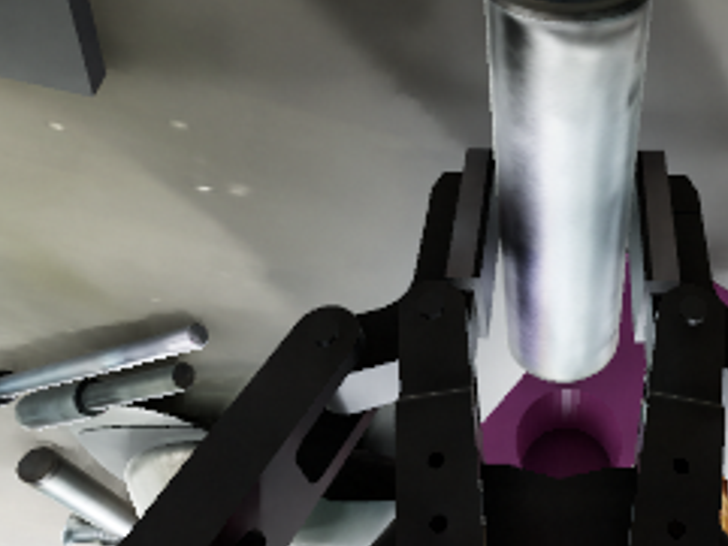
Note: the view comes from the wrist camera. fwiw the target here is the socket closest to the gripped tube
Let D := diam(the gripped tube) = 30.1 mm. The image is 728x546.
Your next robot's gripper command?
Tilt the gripped tube's rear end 12° to the near side, pivoting on its leading end. Move the gripped tube 3.6 mm right and 13.6 mm to the near side. Then push it straight in.
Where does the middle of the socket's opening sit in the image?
[568, 440]
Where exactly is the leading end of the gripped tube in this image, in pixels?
[561, 337]
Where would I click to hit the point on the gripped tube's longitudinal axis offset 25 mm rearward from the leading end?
[563, 273]
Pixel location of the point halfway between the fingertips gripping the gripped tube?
[564, 196]
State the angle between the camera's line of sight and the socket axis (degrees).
18
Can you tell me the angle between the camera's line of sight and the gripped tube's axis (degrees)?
38
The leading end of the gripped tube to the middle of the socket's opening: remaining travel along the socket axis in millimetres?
Can't tell exactly from this far: probably 23 to 47 mm. A closer look would settle it.
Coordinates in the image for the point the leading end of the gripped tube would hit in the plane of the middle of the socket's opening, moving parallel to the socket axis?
[559, 396]
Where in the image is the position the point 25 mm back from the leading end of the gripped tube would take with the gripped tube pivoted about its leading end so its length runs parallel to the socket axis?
[563, 291]
